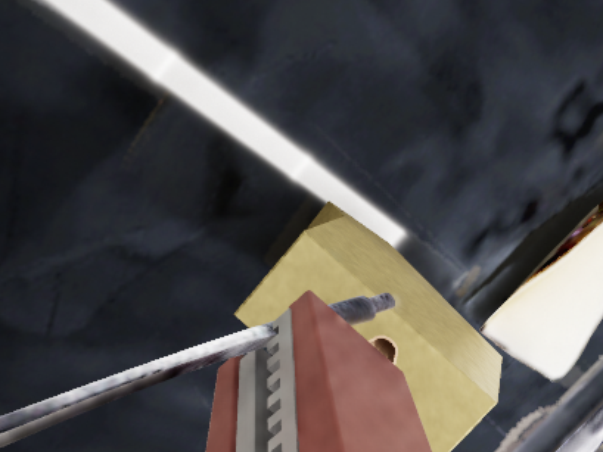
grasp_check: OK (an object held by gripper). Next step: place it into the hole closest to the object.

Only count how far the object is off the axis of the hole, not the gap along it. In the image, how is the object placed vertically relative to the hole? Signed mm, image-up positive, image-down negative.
+11 mm

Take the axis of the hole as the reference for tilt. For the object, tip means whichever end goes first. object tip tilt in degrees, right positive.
15

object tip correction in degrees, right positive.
-15

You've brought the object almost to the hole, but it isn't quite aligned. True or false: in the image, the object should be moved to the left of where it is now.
True

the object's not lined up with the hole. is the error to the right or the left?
to the right

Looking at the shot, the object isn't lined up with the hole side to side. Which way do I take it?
Left
